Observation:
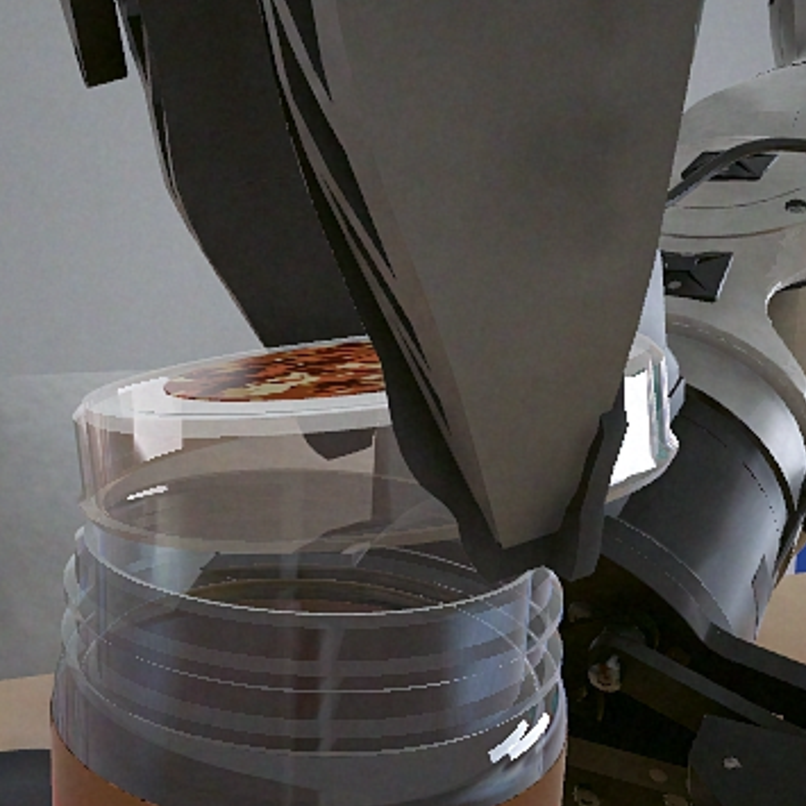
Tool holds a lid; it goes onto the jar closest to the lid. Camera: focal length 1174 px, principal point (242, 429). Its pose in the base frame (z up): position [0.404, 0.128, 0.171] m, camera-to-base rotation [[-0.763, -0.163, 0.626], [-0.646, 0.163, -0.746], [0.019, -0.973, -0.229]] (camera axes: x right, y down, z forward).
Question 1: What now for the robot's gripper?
Swing the lid's rear end 8.2° right and 2.8° towards the camera, pivoting on its lower end. Move the lid 6 mm left and 9 mm away from the camera. Then slide it straight on.

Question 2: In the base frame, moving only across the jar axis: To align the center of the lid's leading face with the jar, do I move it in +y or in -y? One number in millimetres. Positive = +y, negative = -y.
-3

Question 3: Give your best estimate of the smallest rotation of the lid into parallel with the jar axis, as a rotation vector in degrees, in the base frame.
[2, -8, 0]

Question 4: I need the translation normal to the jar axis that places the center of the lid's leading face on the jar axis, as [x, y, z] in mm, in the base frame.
[10.3, -3.5, 0.0]

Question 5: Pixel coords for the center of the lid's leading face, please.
(369, 469)

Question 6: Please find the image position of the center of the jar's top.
(312, 528)

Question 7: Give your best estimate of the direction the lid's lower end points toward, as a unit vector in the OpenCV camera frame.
[0.12, 0.98, 0.17]

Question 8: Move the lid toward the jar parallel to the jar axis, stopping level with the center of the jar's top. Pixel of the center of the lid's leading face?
(365, 554)
